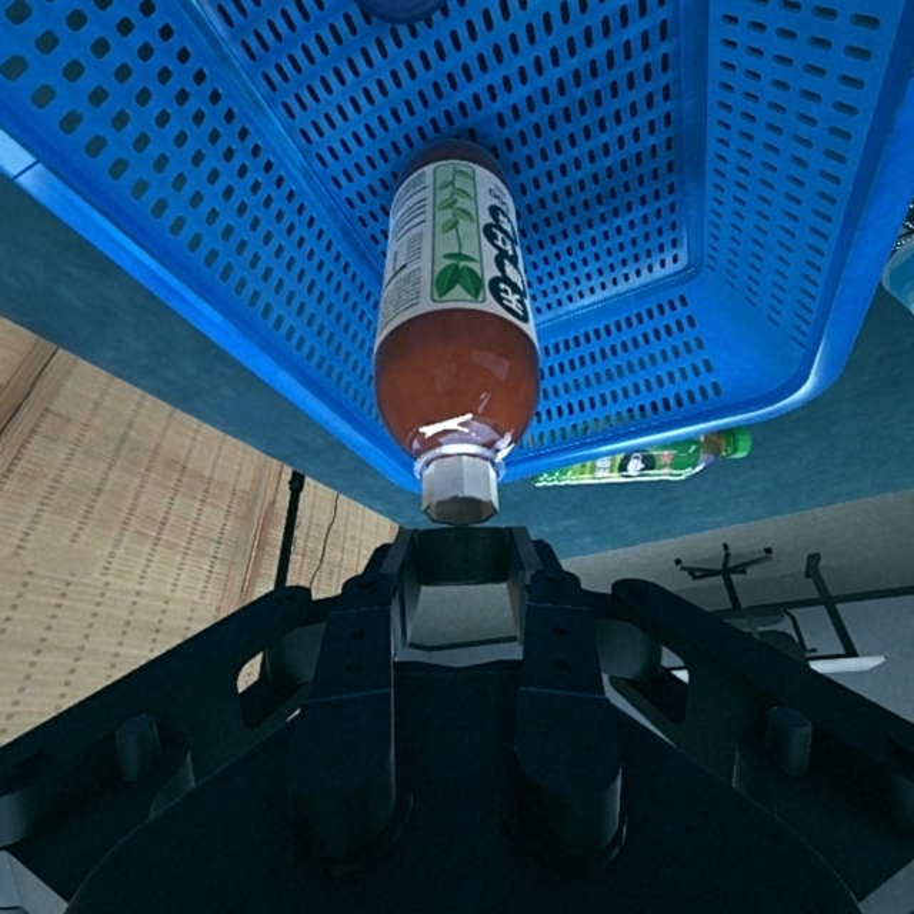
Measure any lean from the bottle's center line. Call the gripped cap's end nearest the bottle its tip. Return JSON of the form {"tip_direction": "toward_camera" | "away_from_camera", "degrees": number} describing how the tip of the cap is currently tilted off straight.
{"tip_direction": "toward_camera", "degrees": 17}

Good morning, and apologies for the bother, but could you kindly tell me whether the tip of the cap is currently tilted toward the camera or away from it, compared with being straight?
Toward

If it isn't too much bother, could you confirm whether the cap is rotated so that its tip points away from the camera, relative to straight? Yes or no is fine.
No

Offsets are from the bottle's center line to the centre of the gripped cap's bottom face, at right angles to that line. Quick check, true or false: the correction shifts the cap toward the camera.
True

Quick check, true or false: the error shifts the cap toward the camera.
False
